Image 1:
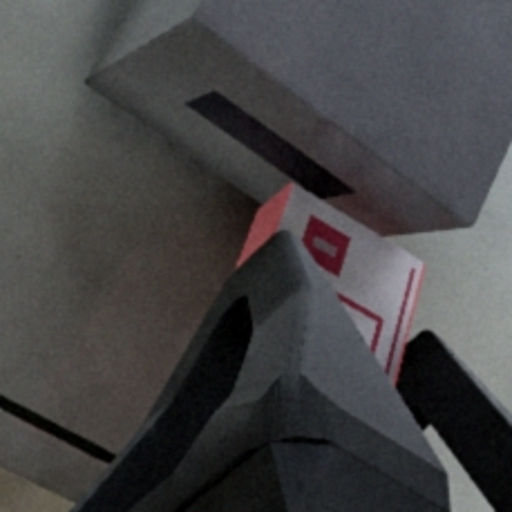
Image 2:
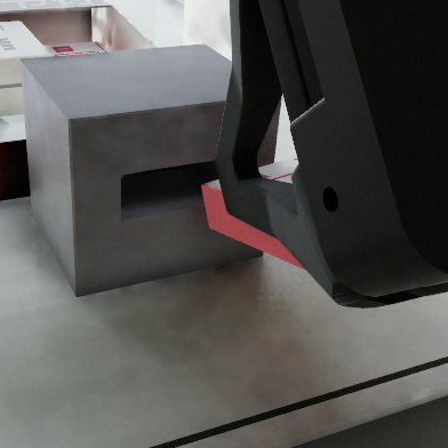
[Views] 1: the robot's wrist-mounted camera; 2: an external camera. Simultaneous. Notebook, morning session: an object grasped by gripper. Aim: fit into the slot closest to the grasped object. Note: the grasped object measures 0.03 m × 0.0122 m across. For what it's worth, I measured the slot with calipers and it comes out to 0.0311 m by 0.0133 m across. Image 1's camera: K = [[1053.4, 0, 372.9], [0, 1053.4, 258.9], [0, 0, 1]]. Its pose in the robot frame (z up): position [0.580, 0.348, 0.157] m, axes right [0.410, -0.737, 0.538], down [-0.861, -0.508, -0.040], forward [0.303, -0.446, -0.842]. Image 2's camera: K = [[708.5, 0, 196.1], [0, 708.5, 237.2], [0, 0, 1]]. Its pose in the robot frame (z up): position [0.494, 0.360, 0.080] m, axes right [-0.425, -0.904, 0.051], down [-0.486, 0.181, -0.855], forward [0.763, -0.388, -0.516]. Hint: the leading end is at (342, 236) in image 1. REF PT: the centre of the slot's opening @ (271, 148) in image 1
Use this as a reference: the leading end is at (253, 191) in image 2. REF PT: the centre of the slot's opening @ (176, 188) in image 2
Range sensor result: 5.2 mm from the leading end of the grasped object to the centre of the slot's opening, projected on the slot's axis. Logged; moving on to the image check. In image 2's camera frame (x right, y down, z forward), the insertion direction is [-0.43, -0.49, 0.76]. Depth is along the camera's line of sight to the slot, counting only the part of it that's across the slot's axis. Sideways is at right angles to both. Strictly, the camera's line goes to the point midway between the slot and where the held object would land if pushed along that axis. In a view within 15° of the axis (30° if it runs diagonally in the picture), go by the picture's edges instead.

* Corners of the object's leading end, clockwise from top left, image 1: (258, 208), (290, 180), (426, 263), (389, 286)
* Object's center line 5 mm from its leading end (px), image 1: (335, 258)
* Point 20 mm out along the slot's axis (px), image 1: (219, 247)
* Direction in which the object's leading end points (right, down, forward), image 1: [0.23, -0.80, 0.55]
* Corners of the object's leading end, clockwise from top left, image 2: (200, 184), (297, 156), (303, 197), (208, 227)
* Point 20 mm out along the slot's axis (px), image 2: (209, 224)
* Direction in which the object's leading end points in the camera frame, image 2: [-0.41, -0.20, 0.89]
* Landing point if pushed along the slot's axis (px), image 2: (244, 183)
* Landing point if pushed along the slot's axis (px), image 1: (354, 211)
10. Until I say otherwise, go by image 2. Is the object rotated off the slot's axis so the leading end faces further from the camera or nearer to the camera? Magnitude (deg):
Further, 14 deg
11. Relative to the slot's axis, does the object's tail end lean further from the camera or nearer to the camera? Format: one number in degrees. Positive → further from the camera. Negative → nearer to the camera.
-14
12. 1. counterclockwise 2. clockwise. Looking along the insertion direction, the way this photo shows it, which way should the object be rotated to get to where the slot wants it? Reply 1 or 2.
2
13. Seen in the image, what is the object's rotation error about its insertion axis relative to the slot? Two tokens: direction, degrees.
anticlockwise 7
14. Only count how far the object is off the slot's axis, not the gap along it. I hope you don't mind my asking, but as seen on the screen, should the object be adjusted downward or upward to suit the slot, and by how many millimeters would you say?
Downward, 13.9 mm
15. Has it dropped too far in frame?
No
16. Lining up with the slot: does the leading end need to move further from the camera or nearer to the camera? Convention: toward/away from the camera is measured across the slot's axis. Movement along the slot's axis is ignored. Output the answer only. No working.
Nearer
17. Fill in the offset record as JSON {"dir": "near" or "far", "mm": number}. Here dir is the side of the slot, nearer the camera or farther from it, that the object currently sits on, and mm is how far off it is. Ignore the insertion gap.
{"dir": "far", "mm": 15.3}
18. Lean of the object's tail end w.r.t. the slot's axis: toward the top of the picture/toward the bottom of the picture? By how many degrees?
Up, 12 deg
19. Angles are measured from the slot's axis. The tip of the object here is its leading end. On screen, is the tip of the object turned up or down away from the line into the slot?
down
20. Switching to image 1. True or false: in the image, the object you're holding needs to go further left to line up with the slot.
True
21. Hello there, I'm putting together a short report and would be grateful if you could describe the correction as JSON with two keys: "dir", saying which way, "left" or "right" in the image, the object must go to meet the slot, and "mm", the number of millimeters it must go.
{"dir": "left", "mm": 18.3}
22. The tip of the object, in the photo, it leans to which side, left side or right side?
left
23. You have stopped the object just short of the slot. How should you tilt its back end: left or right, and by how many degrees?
Left, 6°
